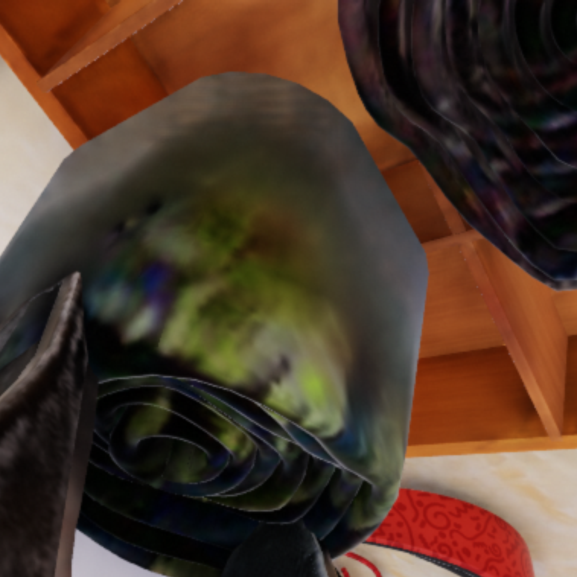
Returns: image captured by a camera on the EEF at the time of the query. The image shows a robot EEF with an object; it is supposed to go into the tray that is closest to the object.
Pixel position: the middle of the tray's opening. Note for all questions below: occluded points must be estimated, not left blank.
[243, 159]
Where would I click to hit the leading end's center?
[235, 250]
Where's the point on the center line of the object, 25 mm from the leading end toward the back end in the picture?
[207, 330]
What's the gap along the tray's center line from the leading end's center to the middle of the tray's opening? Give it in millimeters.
32.4 mm
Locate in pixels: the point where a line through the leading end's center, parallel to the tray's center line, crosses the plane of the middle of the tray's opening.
[275, 171]
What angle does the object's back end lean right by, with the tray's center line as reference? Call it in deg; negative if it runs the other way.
5
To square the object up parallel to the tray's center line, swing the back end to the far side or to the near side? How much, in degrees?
1 degree to the near side
